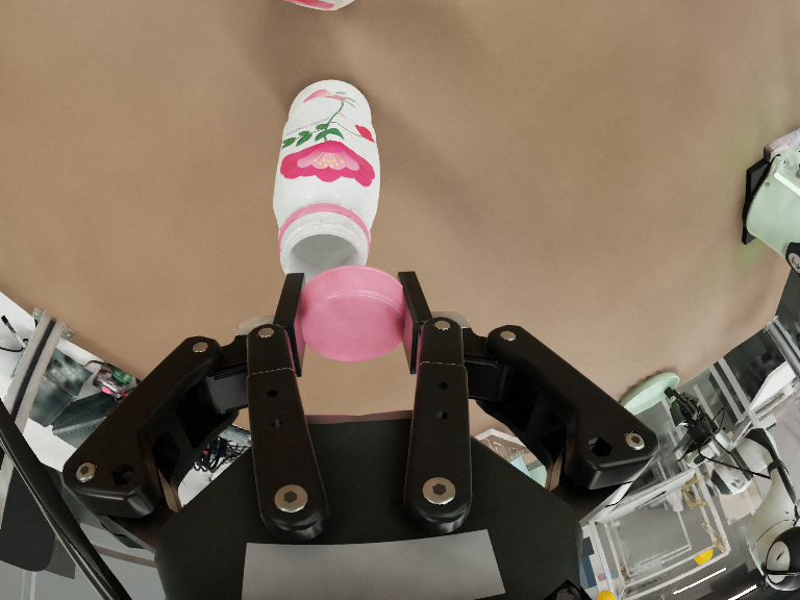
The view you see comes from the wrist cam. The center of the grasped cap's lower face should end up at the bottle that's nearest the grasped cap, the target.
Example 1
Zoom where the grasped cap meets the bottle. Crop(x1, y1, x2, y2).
crop(270, 160, 520, 410)
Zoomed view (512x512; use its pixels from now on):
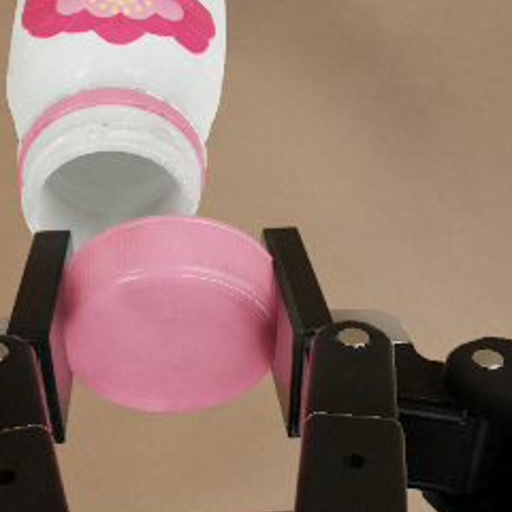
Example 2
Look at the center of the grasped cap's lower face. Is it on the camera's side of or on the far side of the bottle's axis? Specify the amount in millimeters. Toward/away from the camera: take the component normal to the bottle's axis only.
Far side, 0.8 mm
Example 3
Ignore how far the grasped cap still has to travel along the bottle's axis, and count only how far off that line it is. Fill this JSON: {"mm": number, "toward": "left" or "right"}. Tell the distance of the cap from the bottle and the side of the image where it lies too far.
{"mm": 11.0, "toward": "right"}
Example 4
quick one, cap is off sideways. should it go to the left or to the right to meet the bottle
to the left
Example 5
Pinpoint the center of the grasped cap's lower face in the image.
[170, 299]
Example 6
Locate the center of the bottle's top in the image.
[110, 212]
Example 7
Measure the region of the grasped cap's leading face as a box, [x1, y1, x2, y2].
[58, 213, 282, 369]
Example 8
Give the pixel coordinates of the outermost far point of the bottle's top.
[114, 274]
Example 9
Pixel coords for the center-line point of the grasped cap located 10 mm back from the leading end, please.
[172, 341]
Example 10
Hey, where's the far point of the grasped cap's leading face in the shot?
[170, 370]
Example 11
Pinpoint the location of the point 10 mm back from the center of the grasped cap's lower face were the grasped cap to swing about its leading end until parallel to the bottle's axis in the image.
[173, 341]
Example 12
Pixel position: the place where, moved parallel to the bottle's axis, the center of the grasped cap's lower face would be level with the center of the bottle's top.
[164, 214]
